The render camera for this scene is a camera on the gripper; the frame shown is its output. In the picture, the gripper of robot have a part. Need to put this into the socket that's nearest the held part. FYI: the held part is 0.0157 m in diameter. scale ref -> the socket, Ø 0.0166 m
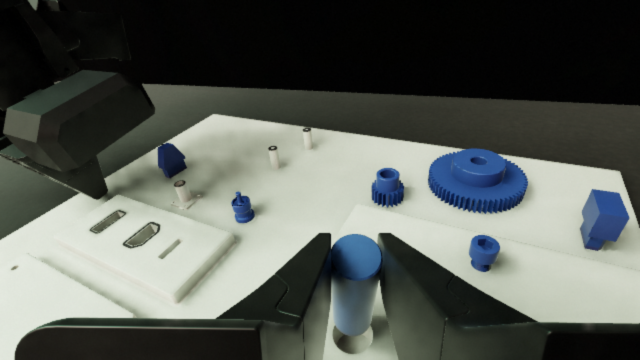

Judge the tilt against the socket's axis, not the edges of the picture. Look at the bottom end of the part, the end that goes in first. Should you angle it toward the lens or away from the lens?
toward

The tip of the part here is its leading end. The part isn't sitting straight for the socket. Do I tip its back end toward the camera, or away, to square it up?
Away

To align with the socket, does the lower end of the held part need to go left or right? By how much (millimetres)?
0 mm

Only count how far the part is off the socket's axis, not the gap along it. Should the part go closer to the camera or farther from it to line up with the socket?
Closer

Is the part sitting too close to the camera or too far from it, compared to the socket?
Too far
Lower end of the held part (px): (352, 316)
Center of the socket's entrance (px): (352, 333)
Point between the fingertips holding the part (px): (350, 247)
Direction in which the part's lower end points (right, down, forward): [0.05, 0.68, 0.73]
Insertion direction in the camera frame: [0.10, 0.81, 0.57]

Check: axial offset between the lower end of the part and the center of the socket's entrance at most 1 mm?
No
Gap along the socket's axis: 10 mm
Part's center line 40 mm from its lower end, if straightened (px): (347, 248)
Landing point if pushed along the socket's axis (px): (353, 330)
